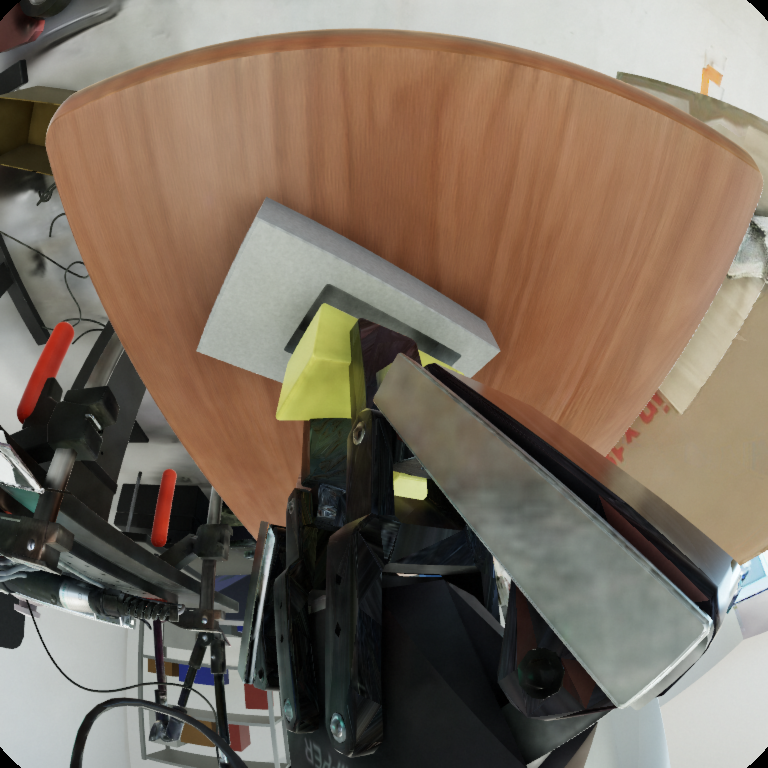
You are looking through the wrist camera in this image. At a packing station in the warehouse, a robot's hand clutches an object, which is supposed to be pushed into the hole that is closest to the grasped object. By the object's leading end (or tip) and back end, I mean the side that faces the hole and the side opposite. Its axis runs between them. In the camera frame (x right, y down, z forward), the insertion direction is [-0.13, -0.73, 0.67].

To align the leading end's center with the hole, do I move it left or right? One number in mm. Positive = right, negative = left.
0
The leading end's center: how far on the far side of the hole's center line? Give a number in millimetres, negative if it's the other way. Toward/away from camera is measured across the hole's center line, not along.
-1
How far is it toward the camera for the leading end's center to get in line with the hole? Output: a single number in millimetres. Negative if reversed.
-1
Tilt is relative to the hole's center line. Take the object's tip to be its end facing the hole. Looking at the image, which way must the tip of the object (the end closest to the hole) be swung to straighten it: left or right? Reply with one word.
left
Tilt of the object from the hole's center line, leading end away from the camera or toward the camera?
Away
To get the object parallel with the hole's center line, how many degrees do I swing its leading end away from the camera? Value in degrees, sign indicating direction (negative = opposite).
-3
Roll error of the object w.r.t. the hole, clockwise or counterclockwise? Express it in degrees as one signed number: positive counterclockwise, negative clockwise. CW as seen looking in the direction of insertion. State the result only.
3
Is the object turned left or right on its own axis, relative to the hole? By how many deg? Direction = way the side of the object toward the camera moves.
Left, 3°
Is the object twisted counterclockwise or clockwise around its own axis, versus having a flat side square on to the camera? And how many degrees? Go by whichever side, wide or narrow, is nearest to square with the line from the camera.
Clockwise, 34°
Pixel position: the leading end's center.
(378, 366)
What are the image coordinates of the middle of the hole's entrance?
(377, 351)
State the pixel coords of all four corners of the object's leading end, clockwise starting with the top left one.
(323, 300), (466, 371), (420, 415), (287, 361)
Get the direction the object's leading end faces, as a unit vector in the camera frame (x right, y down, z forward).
[-0.04, -0.70, 0.71]
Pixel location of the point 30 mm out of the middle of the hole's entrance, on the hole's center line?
(388, 413)
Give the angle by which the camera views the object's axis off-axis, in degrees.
42°
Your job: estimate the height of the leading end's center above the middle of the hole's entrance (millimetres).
9 mm
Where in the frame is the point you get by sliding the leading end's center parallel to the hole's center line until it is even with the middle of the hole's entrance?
(376, 350)
